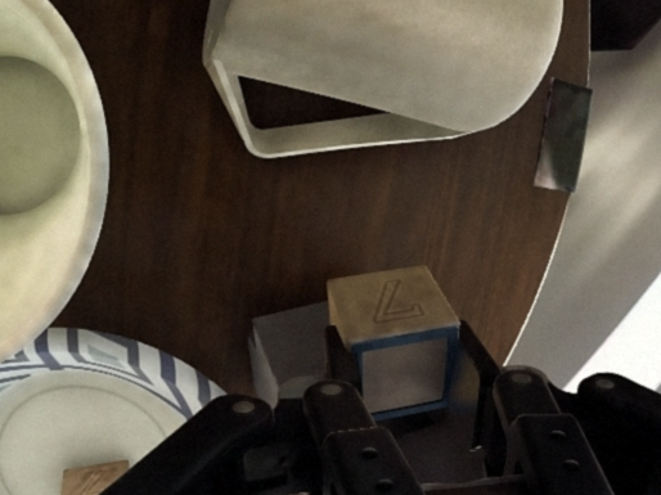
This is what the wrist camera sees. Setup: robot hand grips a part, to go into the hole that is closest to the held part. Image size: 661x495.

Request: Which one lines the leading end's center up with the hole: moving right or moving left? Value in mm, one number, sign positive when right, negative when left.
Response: -3.2
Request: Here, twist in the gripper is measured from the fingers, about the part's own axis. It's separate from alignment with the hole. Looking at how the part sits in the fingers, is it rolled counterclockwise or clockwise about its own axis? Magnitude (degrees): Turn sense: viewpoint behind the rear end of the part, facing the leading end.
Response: 7° counterclockwise
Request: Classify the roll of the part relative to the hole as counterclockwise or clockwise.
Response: Clockwise
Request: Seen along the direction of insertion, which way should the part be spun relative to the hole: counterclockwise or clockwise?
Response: It should be spun counterclockwise.
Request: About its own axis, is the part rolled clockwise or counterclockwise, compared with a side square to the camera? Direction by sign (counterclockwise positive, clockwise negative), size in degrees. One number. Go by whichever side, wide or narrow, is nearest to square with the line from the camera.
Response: 16
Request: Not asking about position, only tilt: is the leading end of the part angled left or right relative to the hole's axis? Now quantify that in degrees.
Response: 0°
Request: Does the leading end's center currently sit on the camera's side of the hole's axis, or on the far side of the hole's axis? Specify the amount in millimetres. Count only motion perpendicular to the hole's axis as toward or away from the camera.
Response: 0.4 mm to the camera's side
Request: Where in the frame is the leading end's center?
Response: (390, 382)
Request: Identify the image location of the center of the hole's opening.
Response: (379, 398)
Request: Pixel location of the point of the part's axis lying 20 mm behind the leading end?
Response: (391, 329)
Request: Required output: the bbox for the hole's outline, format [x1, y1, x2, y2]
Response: [312, 352, 450, 451]
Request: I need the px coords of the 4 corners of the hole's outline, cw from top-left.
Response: (312, 377), (405, 352), (450, 419), (346, 451)
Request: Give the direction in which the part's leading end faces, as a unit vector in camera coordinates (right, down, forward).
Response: [0.08, 0.85, 0.52]
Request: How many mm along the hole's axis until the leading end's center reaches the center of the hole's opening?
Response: 7.1 mm
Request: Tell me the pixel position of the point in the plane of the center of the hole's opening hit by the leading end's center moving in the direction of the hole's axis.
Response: (389, 399)
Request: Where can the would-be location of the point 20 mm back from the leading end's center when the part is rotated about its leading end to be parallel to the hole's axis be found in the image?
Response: (391, 330)
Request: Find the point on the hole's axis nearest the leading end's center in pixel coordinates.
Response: (379, 381)
